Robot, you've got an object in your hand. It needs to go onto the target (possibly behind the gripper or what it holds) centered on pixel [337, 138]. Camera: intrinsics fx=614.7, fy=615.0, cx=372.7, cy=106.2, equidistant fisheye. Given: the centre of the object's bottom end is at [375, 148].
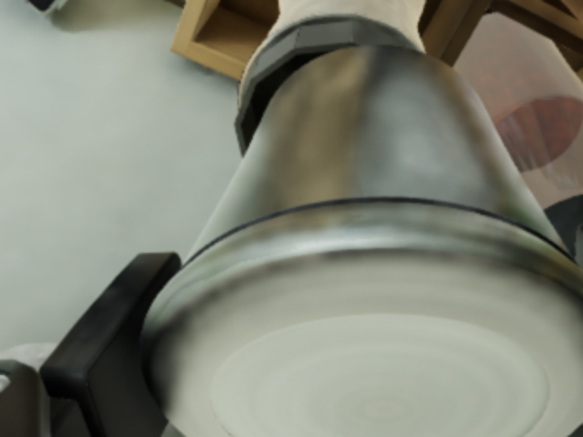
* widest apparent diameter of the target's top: 204 px
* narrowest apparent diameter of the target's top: 176 px
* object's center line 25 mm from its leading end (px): [377, 232]
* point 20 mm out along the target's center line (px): [332, 194]
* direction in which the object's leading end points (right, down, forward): [-0.01, -0.53, 0.85]
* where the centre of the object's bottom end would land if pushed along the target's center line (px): [375, 140]
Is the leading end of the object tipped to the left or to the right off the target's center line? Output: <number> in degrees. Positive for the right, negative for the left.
0
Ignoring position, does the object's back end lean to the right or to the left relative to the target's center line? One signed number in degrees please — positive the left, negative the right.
0
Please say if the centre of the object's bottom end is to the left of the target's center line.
no
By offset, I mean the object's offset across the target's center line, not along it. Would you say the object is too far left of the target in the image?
No
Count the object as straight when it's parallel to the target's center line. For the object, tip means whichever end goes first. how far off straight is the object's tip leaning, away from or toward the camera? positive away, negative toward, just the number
-4°
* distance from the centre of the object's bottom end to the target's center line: 8.1 mm
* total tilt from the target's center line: 4°
